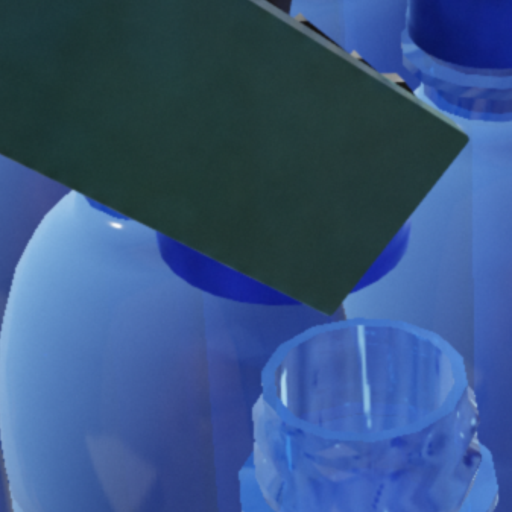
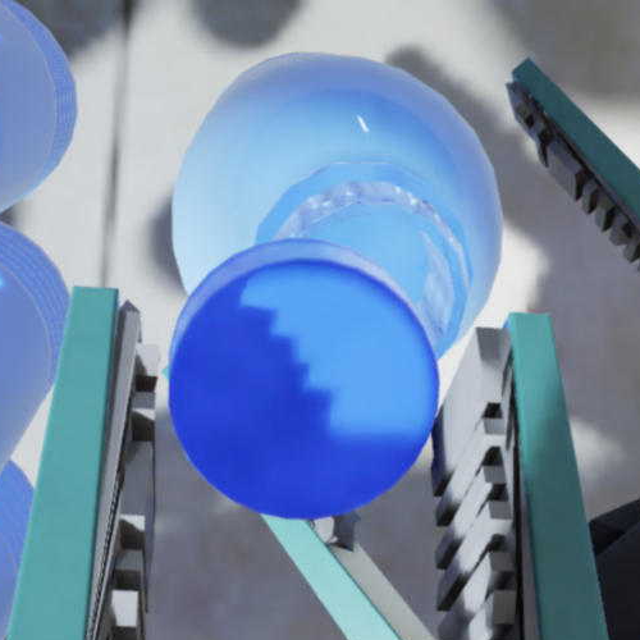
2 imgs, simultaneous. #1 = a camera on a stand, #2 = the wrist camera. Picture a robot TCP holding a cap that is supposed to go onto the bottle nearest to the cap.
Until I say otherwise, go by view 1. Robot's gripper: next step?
Move the cap 8 mm right and 7 mm closer to the camera. Then slide it straight on.
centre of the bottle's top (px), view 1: (364, 377)
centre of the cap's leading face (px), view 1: (284, 231)
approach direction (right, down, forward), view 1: [0.00, 0.81, 0.58]
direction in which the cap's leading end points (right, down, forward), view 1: [-0.02, 0.81, 0.59]
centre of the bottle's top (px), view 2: (372, 297)
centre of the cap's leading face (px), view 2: (299, 365)
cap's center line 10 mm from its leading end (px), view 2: (305, 387)
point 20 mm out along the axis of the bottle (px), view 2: (389, 333)
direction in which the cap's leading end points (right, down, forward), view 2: [-0.15, -0.24, 0.96]
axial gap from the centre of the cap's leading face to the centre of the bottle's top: 16 mm
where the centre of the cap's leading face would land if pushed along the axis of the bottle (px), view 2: (294, 331)
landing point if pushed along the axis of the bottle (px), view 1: (291, 347)

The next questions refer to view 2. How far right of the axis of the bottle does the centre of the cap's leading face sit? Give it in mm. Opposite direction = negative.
-10

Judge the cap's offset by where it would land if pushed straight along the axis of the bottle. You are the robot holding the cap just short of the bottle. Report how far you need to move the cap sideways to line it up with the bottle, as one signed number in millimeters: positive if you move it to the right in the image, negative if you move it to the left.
+10 mm

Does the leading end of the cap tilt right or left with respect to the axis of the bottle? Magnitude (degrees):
left, 1 deg
